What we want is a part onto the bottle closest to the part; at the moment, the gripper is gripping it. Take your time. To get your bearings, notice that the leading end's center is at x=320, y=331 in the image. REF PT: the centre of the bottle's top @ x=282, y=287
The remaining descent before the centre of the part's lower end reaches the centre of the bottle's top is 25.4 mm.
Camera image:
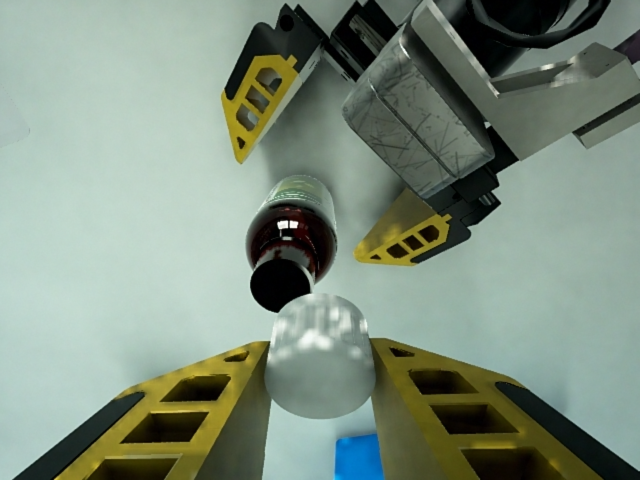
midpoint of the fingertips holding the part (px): x=320, y=353
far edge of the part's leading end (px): x=314, y=365
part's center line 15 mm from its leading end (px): x=320, y=370
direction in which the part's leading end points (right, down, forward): [0.01, -0.42, 0.91]
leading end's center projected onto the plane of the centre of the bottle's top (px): x=320, y=288
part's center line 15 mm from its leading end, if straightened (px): x=320, y=368
